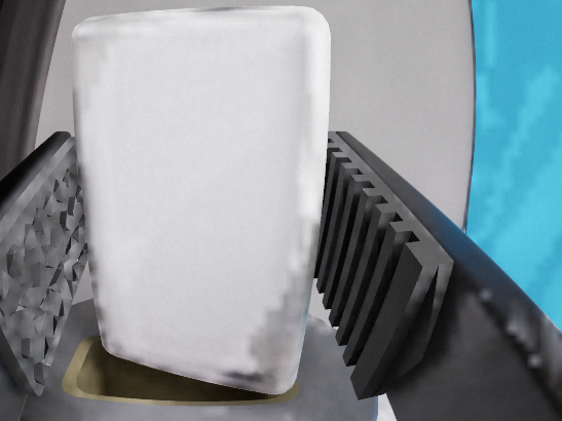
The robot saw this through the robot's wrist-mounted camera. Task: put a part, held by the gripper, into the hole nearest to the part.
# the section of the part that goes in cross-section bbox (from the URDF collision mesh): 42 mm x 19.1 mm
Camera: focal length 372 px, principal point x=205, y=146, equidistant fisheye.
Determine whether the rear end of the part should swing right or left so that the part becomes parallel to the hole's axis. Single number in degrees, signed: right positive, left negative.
+1
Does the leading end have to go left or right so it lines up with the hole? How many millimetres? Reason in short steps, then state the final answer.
Leading end at x=201, y=357, hole at x=179, y=369
Gap along the axis ≈ 3.5 mm
Pushed straight in, it lands at x=201, y=369
Its miss has a component of 22.0 px right
Scale that way ≈ 4.5 px/mm
Offset = 22.0 / 4.5 = 4.9 mm
Final answer: 4.9 mm left
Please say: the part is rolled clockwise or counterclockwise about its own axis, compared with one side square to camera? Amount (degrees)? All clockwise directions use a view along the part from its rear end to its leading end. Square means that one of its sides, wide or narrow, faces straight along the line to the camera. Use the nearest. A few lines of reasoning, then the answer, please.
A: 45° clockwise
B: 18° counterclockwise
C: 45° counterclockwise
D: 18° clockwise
Across its leading end, its midline runs from x=121, y=337 to x=292, y=372
Square to the camera, that would run from x=112, y=353 to x=290, y=353
So it's rolled about 18° clockwise
Final answer: D
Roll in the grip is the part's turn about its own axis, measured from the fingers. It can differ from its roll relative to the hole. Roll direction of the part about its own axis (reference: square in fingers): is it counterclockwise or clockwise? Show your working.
Across its leading end, its midline runs from x=121, y=337 to x=292, y=372
Square in the fingers, that would run from x=112, y=354 to x=290, y=352
So it's rolled about 19° clockwise
Final answer: Clockwise
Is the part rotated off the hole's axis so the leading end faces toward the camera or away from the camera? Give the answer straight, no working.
Away
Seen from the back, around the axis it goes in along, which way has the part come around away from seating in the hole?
Clockwise
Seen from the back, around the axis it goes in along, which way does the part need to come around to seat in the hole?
Counterclockwise
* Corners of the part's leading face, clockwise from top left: x=137, y=317, x=296, y=346, x=286, y=400, x=103, y=358
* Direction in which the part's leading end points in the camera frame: [0.00, 0.98, 0.20]
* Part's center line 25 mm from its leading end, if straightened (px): x=202, y=255
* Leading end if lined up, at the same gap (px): x=179, y=357
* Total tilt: 6°
